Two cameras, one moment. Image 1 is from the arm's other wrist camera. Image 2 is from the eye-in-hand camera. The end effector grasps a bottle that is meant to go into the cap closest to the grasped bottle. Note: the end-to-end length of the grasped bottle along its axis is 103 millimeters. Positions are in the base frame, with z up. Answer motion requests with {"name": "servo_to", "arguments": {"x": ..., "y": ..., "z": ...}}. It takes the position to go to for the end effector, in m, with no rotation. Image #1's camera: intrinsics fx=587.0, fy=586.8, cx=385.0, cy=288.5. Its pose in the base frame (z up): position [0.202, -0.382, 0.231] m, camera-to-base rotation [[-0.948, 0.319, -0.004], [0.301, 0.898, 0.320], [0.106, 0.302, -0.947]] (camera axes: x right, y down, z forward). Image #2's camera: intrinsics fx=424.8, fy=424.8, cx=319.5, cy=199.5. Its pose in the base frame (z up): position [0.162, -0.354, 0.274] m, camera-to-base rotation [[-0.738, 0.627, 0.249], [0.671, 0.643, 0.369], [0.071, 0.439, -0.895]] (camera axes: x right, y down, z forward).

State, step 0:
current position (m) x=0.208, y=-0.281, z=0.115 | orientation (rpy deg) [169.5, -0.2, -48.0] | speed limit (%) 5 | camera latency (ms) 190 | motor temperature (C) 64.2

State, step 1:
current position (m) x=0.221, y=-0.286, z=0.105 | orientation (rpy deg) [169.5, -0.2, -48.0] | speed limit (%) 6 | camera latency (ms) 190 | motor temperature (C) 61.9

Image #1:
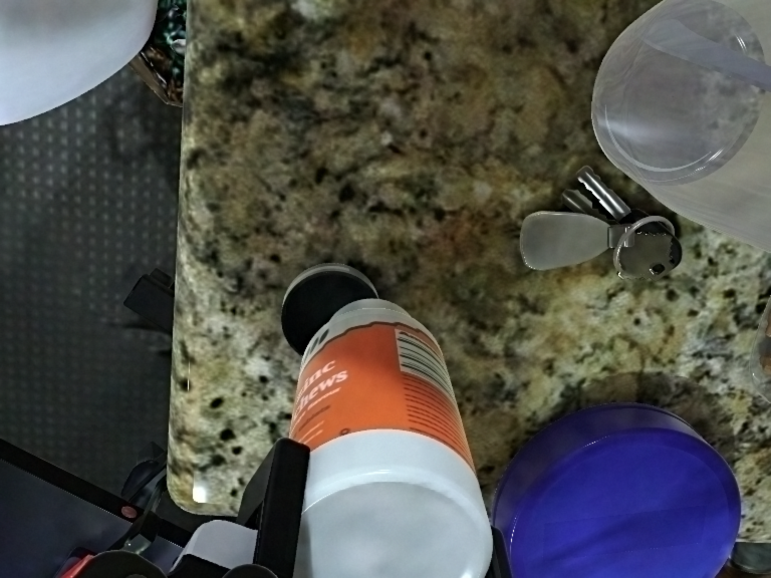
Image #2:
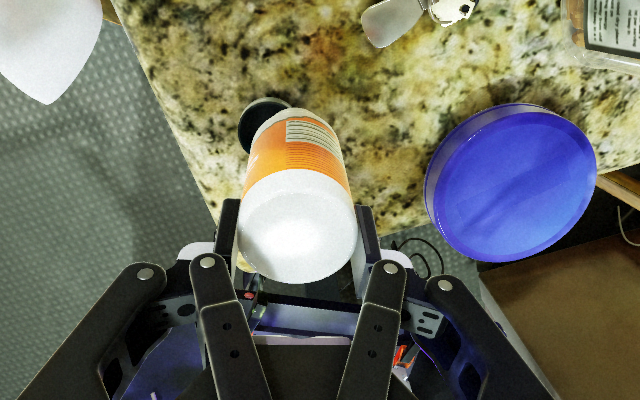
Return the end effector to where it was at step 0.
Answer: {"name": "servo_to", "arguments": {"x": 0.208, "y": -0.281, "z": 0.115}}
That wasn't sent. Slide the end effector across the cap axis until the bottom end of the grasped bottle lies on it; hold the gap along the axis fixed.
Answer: {"name": "servo_to", "arguments": {"x": 0.233, "y": -0.297, "z": 0.105}}
